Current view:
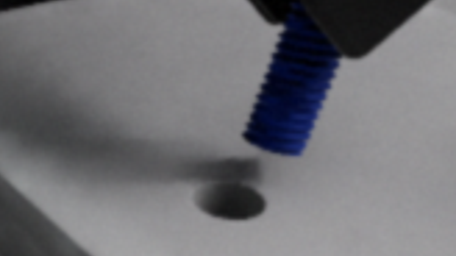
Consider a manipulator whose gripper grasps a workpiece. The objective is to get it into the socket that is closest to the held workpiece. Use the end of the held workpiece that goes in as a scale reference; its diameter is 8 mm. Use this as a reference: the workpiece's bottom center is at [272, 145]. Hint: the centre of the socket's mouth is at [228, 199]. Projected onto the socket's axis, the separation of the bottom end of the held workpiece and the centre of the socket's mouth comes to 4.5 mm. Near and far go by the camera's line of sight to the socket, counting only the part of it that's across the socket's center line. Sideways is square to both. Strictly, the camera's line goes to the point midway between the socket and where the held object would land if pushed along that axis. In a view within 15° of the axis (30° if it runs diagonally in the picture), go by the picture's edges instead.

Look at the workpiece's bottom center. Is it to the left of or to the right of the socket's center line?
Right
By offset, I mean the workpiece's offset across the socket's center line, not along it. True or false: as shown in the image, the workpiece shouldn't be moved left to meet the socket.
False
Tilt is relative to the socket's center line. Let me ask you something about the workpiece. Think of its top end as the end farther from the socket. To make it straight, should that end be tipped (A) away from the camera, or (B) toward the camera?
B
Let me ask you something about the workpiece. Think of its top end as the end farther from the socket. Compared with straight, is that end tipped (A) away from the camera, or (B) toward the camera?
A
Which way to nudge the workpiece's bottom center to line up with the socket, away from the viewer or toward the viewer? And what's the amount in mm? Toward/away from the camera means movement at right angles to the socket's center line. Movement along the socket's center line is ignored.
Toward, 7.9 mm
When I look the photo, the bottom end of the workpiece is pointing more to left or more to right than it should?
left
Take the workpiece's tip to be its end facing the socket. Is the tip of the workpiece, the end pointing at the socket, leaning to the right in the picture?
No
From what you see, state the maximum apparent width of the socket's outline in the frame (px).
73 px
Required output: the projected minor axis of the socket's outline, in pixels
36 px
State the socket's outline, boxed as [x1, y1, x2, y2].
[192, 180, 264, 218]
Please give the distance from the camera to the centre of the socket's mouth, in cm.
10.4 cm
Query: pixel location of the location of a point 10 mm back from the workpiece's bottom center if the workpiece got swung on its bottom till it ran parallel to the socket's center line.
[292, 72]
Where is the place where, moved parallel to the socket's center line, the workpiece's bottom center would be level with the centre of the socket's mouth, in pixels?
[263, 174]
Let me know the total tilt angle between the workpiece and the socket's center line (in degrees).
14°
